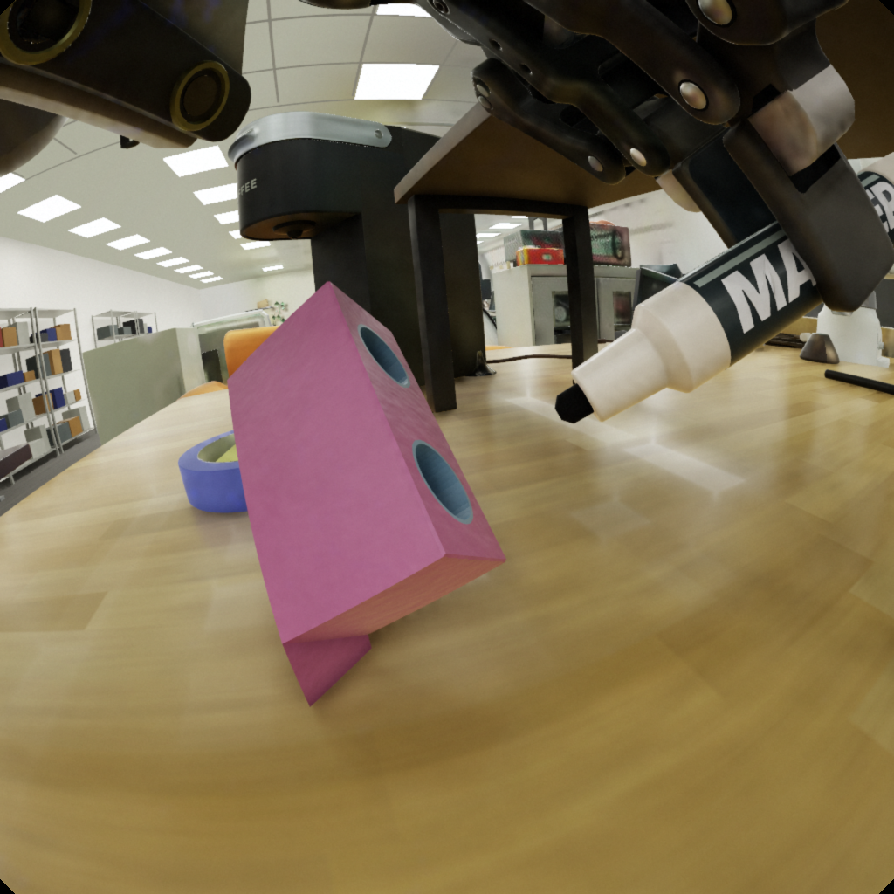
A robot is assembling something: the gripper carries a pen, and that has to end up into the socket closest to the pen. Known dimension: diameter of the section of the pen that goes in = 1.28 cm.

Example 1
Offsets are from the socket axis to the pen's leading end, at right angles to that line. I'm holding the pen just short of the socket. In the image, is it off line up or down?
down
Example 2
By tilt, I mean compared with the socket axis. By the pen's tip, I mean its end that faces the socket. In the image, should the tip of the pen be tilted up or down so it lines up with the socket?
down
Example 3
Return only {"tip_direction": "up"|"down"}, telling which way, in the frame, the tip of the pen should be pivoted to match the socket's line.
{"tip_direction": "down"}
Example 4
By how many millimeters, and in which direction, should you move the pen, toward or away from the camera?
6 mm away from the camera
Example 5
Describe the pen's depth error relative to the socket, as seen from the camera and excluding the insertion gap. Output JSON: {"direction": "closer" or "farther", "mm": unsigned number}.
{"direction": "closer", "mm": 6}
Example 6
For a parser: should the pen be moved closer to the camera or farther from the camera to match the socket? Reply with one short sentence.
It should be moved farther from the camera.
